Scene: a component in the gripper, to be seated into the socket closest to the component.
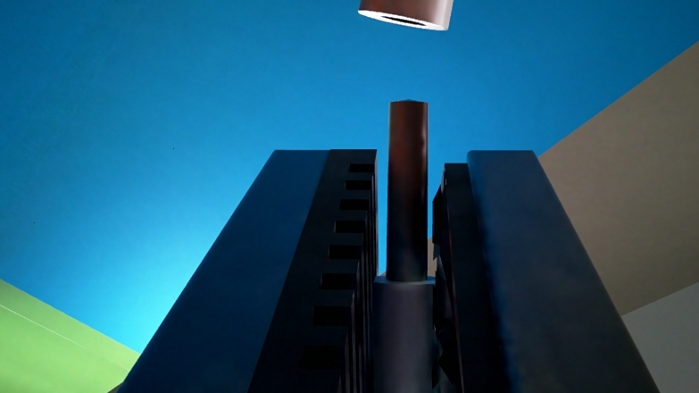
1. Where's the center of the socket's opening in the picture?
(403, 19)
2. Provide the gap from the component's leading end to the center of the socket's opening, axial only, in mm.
5 mm
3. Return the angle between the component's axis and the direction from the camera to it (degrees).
85 degrees
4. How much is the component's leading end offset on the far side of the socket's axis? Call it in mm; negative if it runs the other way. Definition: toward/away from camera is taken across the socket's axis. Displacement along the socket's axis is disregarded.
+9
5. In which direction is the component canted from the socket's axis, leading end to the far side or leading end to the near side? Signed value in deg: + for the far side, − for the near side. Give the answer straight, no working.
+4
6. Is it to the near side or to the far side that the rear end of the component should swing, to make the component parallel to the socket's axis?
Far side
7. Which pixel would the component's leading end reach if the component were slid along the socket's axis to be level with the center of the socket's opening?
(423, 38)
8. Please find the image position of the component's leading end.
(408, 99)
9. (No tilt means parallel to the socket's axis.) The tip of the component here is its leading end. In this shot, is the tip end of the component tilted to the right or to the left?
It's tilted to the left.
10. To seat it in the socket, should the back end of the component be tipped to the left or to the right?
left
